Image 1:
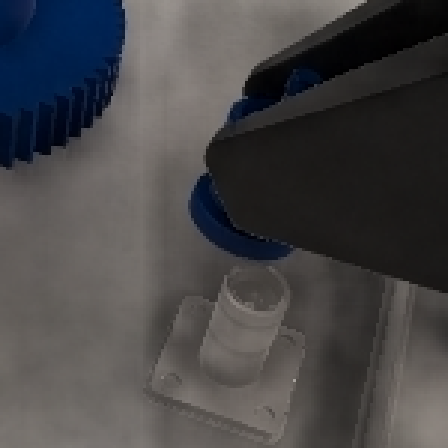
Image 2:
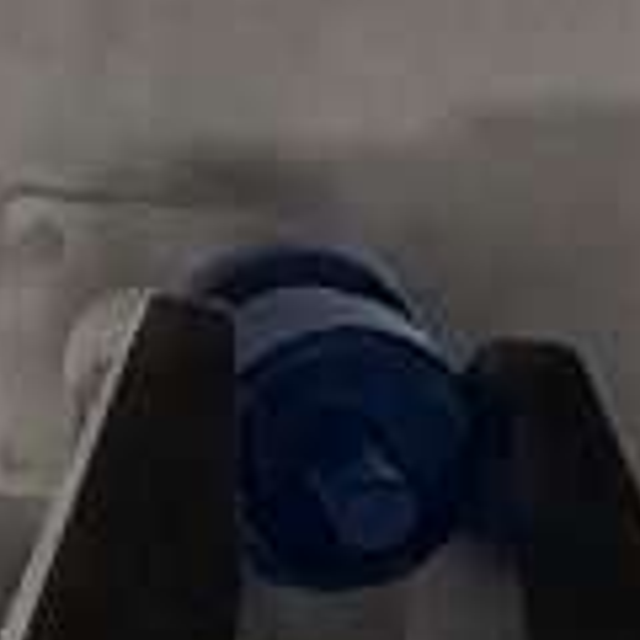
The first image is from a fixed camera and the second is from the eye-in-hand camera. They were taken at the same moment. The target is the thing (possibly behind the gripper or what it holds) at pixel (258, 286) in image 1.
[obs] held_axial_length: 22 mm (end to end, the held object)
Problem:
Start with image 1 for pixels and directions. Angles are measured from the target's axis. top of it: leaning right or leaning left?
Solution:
right

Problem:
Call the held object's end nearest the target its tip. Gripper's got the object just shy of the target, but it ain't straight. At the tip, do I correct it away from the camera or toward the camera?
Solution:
Away

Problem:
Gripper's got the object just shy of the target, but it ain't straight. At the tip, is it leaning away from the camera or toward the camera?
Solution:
Toward

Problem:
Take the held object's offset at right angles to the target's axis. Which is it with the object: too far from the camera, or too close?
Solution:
Too far from the camera, 6.1 mm.

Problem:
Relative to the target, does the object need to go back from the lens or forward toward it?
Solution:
Forward toward the lens, 6.1 mm.

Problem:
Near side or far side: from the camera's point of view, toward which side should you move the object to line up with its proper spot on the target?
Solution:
Near side

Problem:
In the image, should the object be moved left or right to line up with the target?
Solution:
Right
